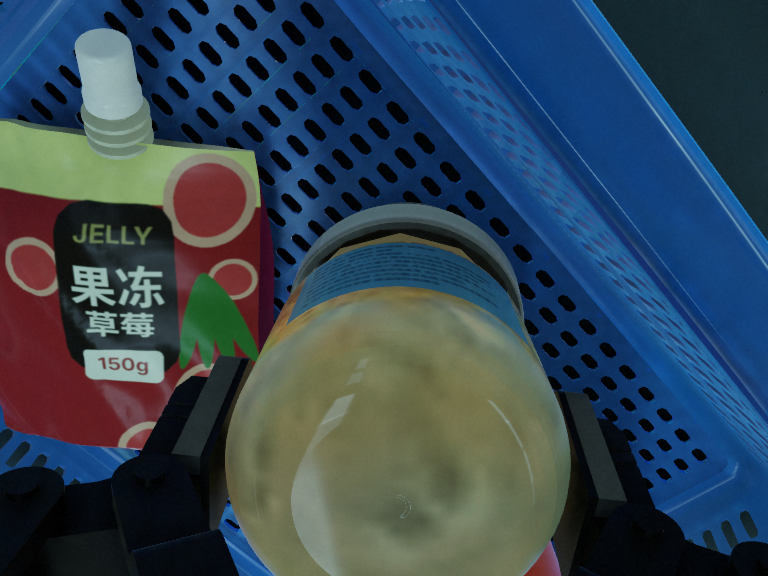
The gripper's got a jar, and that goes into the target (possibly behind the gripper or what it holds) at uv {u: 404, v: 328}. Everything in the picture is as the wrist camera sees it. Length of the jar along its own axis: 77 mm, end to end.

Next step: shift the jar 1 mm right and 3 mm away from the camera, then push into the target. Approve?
Not yet. Tilt the jar's back end 11 degrees away from the camera, pivoting on its leading end. Then make that move, and push it straight in.
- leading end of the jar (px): (400, 345)
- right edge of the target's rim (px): (514, 336)
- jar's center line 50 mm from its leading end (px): (397, 433)
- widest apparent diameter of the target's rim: 219 px
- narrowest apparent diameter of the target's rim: 185 px
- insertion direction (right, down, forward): [0.06, -0.48, 0.88]
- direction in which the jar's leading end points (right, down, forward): [0.03, -0.30, 0.95]
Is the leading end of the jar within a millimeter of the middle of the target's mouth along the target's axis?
no
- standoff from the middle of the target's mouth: 14 mm
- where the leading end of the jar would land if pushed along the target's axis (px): (401, 318)
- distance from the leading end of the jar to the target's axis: 3 mm
